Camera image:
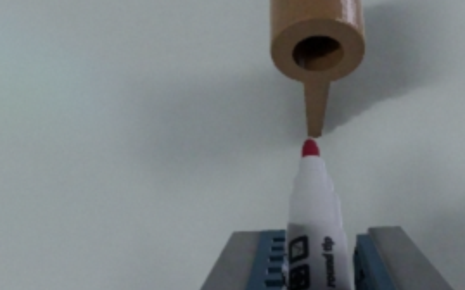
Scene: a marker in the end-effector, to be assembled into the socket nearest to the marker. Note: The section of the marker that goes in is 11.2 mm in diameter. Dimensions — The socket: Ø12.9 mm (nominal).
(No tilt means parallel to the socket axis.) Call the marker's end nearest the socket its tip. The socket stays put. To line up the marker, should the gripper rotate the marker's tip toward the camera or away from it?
Rotate the tip 16.0° toward the camera.
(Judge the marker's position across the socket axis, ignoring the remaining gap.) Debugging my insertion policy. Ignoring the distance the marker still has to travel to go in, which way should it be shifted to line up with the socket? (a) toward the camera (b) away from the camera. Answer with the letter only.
b
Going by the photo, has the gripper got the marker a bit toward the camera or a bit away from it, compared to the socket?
A bit toward the camera, 1.5 mm.
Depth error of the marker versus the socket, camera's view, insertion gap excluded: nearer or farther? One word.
nearer
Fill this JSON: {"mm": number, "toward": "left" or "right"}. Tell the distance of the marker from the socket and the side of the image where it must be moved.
{"mm": 2.9, "toward": "right"}
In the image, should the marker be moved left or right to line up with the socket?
Right
